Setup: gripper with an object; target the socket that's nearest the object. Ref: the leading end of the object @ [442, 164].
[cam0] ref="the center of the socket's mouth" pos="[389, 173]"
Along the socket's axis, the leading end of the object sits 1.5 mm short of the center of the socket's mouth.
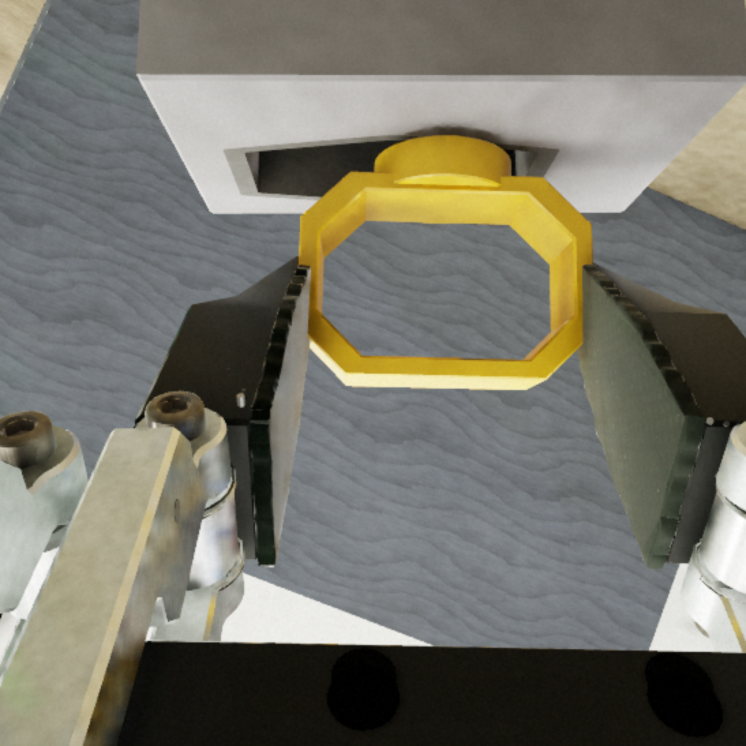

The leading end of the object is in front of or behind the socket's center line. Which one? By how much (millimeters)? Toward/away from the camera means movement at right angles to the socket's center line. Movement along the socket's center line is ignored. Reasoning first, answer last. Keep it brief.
Leading end at [442, 164], socket at [389, 173]
Gap along the axis ≈ 1.5 mm
Pushed straight in, it lands at [441, 156]
Its miss has a component of 15.2 px toward the viewer
Scale that way ≈ 2.31 px/mm
Offset = 15.2 / 2.31 = 6.6 mm
Final answer: 6.6 mm in front
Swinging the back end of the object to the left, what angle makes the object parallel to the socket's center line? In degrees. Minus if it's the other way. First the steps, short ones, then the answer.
Leading end at [442, 164]
30 mm back along its center line: [441, 330]
If it were straight, that would be at [447, 330]
The difference has a component of 5.9 px to the left
At about 5.89 px/mm, that's 5.9 / 5.89 = 1.0 mm
Its back end leans asin(1.0 / 30) = 2° that way, so its leading end points to the right
Final answer: -2
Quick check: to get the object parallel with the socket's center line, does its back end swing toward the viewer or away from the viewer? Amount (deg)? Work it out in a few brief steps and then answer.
If it were straight, the object would be seen about 66° from end-on
It's seen about 67° from end-on
Its back end leans 67 - 66 = 1° away from the viewer, so its leading end points toward the viewer
Final answer: 1° toward
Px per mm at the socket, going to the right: 5.3
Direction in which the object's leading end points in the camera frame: [0.02, -0.99, 0.16]
